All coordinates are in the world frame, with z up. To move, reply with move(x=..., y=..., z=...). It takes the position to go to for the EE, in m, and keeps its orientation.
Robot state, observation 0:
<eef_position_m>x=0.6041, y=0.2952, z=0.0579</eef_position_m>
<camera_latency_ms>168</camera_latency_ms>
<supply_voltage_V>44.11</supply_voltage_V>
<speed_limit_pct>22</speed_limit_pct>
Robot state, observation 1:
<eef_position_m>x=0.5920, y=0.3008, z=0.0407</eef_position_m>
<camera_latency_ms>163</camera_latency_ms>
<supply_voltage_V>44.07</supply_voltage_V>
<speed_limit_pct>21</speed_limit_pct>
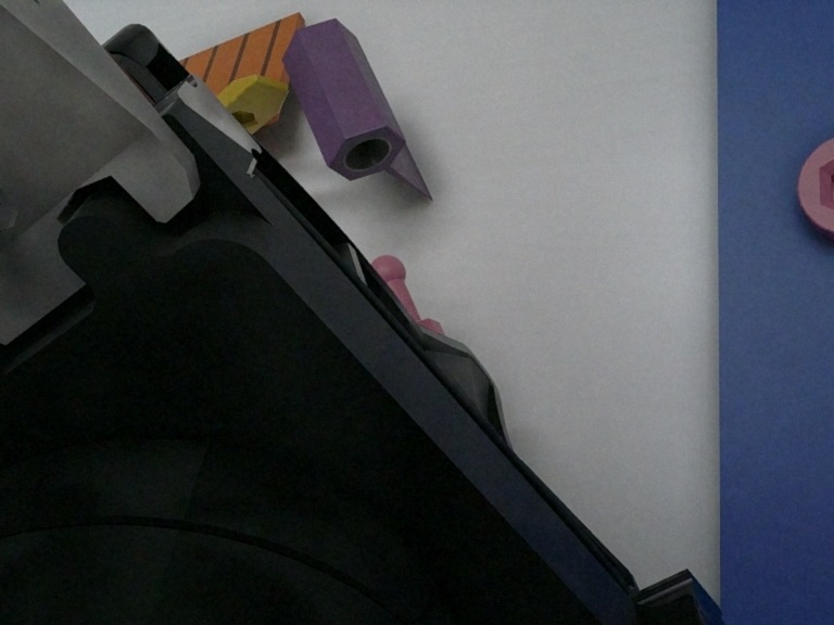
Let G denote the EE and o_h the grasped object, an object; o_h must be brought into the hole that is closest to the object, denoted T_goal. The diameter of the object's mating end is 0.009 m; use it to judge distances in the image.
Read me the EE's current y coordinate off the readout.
0.3008
